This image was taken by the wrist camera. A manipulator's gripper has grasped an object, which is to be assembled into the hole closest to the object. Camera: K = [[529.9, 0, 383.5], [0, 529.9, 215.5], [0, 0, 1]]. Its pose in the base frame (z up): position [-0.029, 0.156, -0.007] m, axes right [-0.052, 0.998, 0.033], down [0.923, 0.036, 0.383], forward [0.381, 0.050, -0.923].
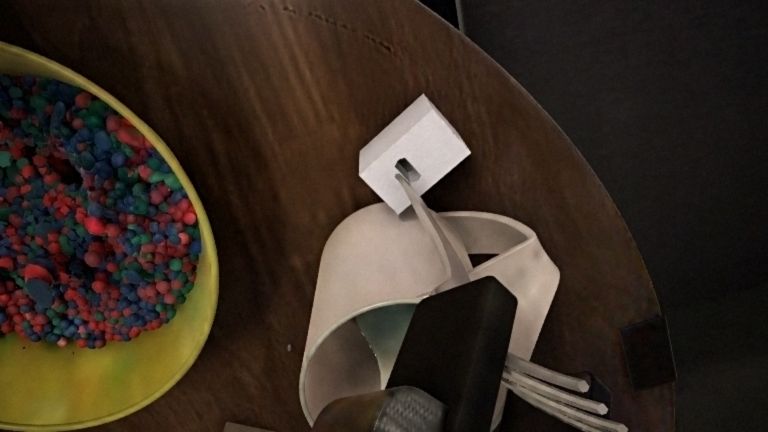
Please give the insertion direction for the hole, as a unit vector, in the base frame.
[0.00, 0.00, -1.00]

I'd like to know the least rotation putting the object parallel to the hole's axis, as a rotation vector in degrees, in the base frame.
[5, 3, 0]

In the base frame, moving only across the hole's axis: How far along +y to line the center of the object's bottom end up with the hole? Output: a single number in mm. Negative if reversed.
2.0

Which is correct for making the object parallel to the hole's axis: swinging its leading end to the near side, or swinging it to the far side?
near side

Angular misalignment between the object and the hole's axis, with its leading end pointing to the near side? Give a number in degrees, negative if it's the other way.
-2

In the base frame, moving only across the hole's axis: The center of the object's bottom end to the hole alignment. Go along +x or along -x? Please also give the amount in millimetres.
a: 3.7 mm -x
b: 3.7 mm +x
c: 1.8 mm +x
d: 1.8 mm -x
a

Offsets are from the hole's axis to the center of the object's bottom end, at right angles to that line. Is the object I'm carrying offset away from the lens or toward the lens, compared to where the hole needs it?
It's offset away from the lens.

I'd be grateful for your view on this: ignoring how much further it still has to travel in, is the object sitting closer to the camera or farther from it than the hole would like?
farther

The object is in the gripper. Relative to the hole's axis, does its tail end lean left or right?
right

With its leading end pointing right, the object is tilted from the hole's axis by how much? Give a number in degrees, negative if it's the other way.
-6
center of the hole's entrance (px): (407, 170)
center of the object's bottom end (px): (403, 181)
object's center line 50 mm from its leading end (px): (426, 220)
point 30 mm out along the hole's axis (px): (413, 194)
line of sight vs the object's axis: 18 degrees
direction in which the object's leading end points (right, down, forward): [-0.13, -0.33, 0.93]
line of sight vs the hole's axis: 18 degrees
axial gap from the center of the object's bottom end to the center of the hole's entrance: 3.5 mm
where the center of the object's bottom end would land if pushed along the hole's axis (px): (402, 178)
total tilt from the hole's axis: 6 degrees
